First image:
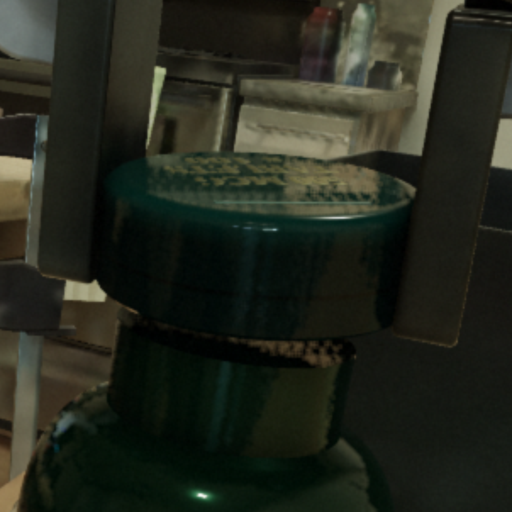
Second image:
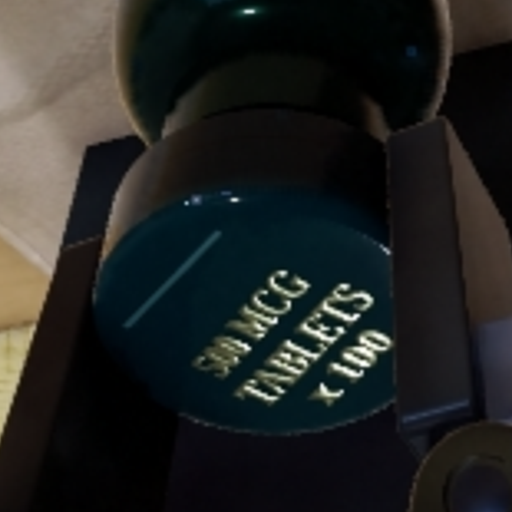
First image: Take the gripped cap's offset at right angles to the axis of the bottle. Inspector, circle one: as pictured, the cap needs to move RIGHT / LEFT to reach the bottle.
Left

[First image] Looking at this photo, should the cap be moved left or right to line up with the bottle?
It should be moved left.

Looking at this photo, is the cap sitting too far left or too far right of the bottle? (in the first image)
It's sitting too far right.

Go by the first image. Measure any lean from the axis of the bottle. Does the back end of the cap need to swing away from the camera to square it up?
Yes

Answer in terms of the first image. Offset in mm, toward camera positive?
-1 mm

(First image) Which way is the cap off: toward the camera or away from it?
Away from the camera, 1 mm.

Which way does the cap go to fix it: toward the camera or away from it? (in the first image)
Toward the camera, 1 mm.

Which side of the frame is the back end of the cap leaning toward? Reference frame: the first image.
Left

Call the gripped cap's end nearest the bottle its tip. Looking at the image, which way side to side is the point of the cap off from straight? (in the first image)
Right

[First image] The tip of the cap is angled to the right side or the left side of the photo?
It is angled to the right side.
